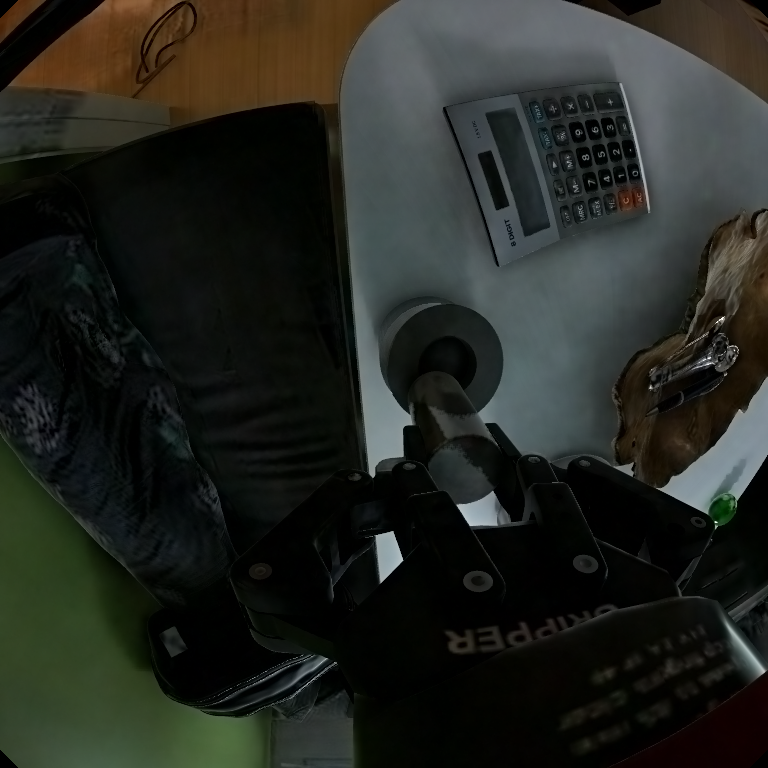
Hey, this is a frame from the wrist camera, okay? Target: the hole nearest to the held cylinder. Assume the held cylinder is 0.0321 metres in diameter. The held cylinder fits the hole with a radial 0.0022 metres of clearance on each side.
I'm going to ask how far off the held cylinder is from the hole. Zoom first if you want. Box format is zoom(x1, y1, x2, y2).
zoom(330, 280, 570, 520)
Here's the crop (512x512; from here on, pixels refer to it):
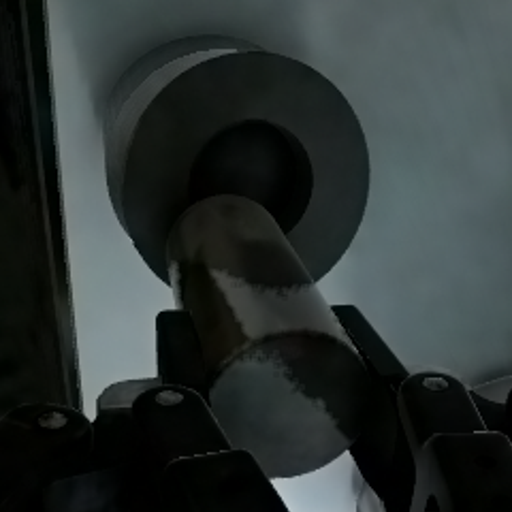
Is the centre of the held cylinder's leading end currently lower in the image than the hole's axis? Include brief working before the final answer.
Leading end at (224, 250), hole at (252, 184)
Gap along the axis ≈ 5.3 mm
Pushed straight in, it lands at (218, 245)
Its miss has a component of 59.8 px down in the image
Scale that way ≈ 3.51 px/mm
Offset = 59.8 / 3.51 = 17.0 mm
Final answer: yes
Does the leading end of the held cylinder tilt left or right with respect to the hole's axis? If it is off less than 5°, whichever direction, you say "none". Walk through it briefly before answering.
Leading end at (224, 250)
50 mm back along its center line: (257, 332)
If it were straight, that would be at (286, 311)
The difference has a component of 27.4 px left
At about 4.4 px/mm, that's 27.4 / 4.4 = 6.2 mm
Its back end leans asin(6.2 / 50) = 7° that way, so its leading end points right
Final answer: right
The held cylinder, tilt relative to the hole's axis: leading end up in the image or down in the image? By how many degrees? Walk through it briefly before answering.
Leading end at (224, 250)
50 mm back along its center line: (257, 332)
If it were straight, that would be at (286, 311)
The difference has a component of 20.6 px down in the image
At about 4.38 px/mm, that's 20.6 / 4.38 = 4.7 mm
Its back end leans asin(4.7 / 50) = 5° that way, so its leading end points up in the image
Final answer: 5° up
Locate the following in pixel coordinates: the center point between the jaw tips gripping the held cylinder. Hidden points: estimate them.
(254, 347)
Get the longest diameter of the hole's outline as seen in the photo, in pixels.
131
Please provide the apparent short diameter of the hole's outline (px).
122
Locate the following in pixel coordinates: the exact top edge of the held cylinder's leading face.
(226, 193)
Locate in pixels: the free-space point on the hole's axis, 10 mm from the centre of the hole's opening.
(263, 191)
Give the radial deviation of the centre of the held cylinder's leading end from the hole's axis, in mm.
19.3
